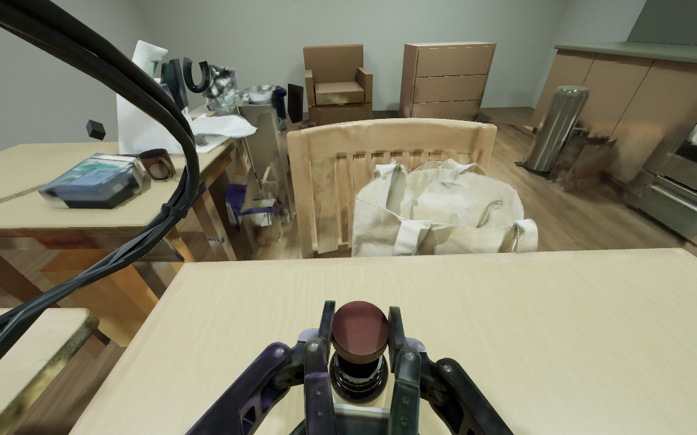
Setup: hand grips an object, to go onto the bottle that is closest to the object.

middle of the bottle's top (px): (358, 354)
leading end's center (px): (359, 333)
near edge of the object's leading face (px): (359, 364)
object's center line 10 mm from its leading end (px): (360, 325)
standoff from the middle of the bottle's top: 17.1 mm
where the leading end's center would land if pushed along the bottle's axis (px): (359, 345)
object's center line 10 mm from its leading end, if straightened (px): (359, 325)
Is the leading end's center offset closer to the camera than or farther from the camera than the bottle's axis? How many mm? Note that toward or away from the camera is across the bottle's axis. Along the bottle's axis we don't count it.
7.1 mm farther
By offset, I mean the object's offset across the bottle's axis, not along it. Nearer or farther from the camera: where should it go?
nearer
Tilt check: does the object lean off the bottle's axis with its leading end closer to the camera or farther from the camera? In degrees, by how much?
1.2° farther
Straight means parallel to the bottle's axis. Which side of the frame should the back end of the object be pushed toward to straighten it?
Left
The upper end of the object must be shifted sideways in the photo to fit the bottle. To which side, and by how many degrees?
Left, 4.0°
